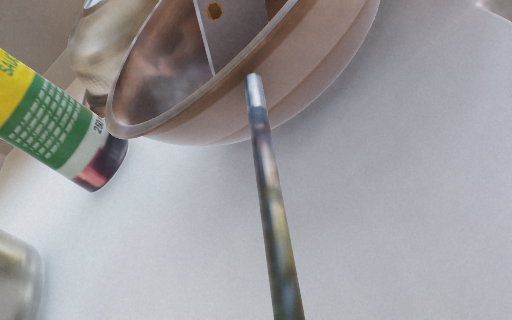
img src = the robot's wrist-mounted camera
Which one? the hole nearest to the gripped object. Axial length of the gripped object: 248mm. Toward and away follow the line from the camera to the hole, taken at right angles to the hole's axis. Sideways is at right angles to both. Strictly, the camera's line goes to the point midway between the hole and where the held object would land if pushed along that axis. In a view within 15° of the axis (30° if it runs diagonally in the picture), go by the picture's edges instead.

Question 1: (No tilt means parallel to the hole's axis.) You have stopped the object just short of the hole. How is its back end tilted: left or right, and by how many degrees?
Left, 8°

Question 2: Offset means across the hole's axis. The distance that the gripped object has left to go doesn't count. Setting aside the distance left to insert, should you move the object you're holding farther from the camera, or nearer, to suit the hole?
Nearer

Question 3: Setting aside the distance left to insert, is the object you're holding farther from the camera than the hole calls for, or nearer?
Farther

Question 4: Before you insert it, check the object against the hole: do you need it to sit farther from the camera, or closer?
Closer
